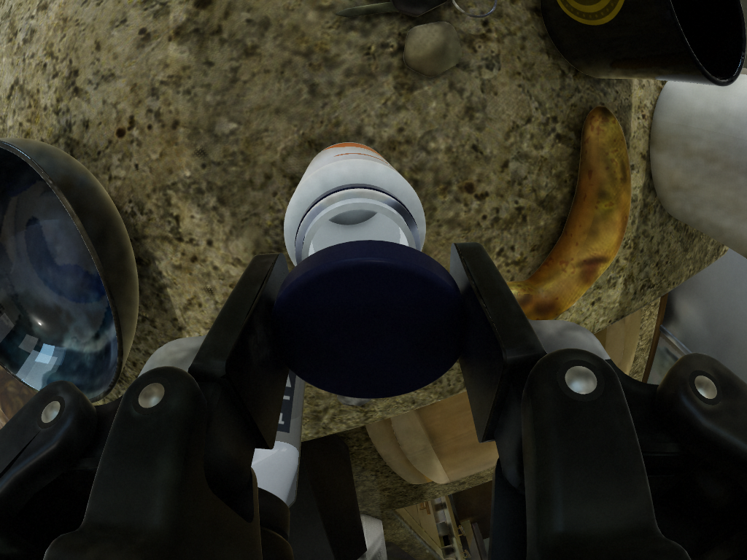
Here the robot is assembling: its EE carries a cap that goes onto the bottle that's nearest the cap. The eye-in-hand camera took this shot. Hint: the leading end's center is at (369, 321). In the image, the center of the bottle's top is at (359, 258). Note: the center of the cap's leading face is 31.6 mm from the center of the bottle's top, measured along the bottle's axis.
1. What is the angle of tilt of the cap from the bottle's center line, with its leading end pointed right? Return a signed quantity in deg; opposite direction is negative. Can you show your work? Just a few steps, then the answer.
Leading end at (369, 321)
10 mm back along its center line: (369, 359)
If it were straight, that would be at (374, 353)
The difference has a component of 6.2 px left
At about 5.51 px/mm, that's 6.2 / 5.51 = 1.1 mm
Its tail end leans asin(1.1 / 10) = 6° that way, so its leading end points right
Answer: +6
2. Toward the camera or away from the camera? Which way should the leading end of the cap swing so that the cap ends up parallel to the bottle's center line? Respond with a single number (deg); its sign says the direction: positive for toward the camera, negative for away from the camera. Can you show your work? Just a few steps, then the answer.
If it were straight, the cap would be seen about 35° from end-on
It's seen about 44° from end-on
Its tail end leans 44 - 35 = 9° away from the camera, so its leading end points toward the camera
Answer: -9
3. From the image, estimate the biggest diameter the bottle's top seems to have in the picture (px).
115
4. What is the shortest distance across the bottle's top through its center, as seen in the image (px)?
105
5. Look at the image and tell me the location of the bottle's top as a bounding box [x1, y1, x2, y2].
[301, 202, 416, 307]
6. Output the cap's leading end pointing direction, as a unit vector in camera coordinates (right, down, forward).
[-0.01, -0.60, 0.80]
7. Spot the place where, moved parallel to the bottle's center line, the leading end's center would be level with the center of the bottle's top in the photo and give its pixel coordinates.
(359, 258)
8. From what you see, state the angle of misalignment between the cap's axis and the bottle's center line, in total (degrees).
10
